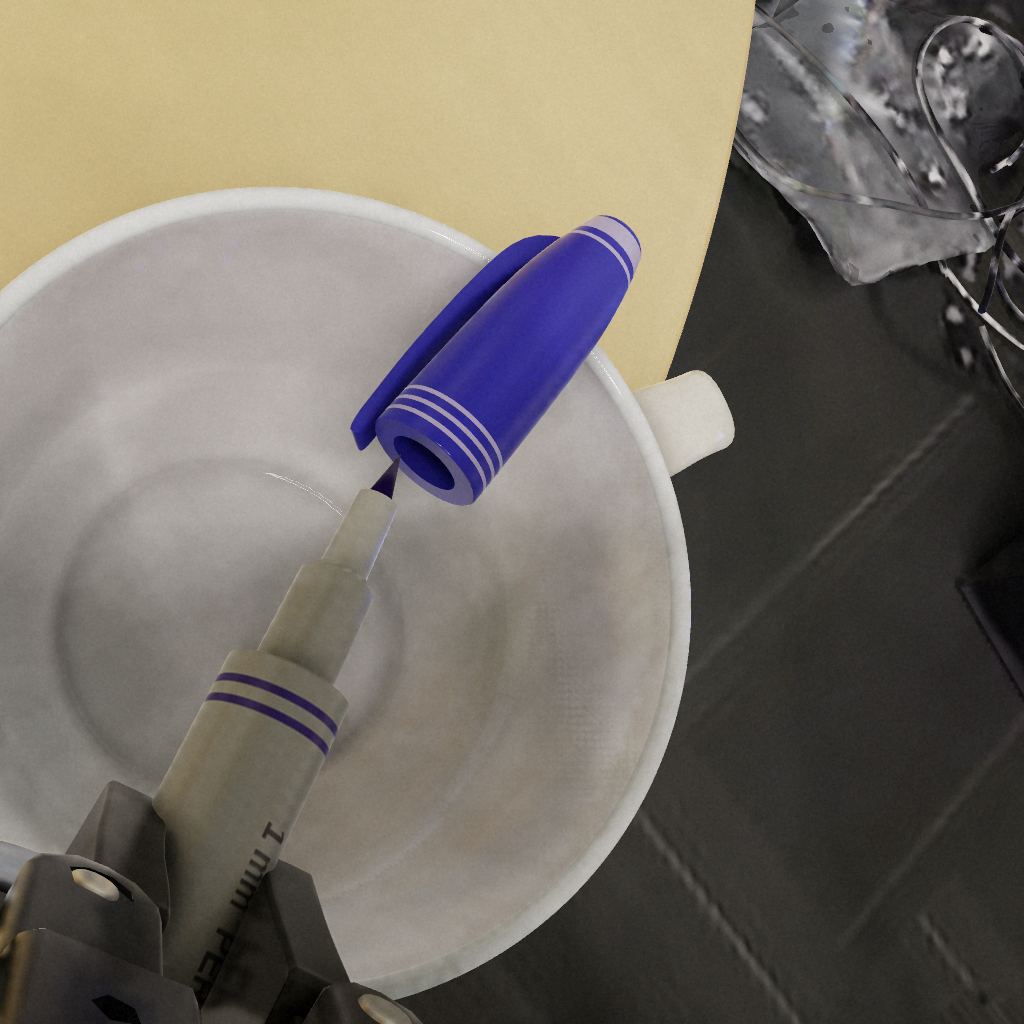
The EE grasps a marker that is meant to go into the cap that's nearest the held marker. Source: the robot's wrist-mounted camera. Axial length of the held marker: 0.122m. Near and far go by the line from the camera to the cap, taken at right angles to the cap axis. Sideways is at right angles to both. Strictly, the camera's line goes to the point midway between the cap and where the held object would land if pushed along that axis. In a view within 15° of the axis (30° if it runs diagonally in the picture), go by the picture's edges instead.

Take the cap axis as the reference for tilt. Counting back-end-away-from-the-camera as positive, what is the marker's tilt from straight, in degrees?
-8 degrees
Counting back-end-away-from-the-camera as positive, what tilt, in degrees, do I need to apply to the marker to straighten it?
8 degrees
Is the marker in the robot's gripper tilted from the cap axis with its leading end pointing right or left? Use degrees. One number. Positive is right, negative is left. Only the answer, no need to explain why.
-13
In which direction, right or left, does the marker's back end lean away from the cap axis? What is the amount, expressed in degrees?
Right, 13°
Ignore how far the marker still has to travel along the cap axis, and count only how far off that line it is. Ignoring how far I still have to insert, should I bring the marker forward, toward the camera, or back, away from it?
I should bring it back.
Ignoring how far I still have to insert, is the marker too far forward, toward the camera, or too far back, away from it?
It's too far forward.
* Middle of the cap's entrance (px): (423, 463)
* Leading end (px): (401, 453)
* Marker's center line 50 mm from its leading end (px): (232, 796)
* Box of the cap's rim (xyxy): [393, 435, 454, 489]
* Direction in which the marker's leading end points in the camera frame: [0.35, -0.82, 0.46]
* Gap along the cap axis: 4 mm
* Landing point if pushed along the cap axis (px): (420, 430)
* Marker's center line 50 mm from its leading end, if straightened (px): (144, 749)
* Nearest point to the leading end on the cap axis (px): (405, 484)
